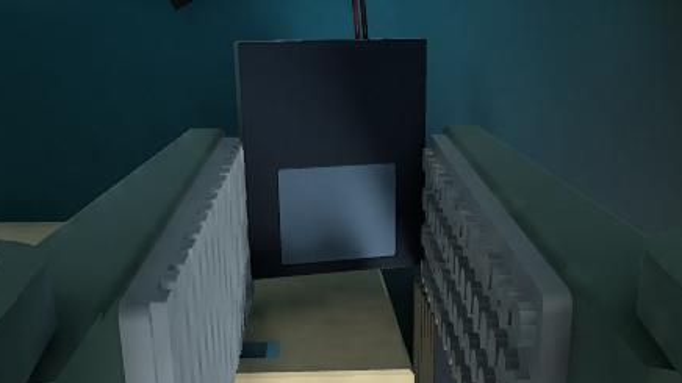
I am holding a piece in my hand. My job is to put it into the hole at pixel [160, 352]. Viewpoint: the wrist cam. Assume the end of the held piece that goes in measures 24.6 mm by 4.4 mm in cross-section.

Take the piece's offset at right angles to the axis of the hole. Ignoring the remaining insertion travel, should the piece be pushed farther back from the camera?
No.
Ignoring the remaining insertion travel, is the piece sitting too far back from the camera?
Yes.
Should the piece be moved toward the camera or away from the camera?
toward the camera
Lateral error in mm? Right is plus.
23.3 mm
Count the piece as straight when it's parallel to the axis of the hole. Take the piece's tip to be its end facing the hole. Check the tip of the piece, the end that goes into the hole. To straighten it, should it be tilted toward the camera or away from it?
Toward the camera
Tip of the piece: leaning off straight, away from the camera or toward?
Away
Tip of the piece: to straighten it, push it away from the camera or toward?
Toward
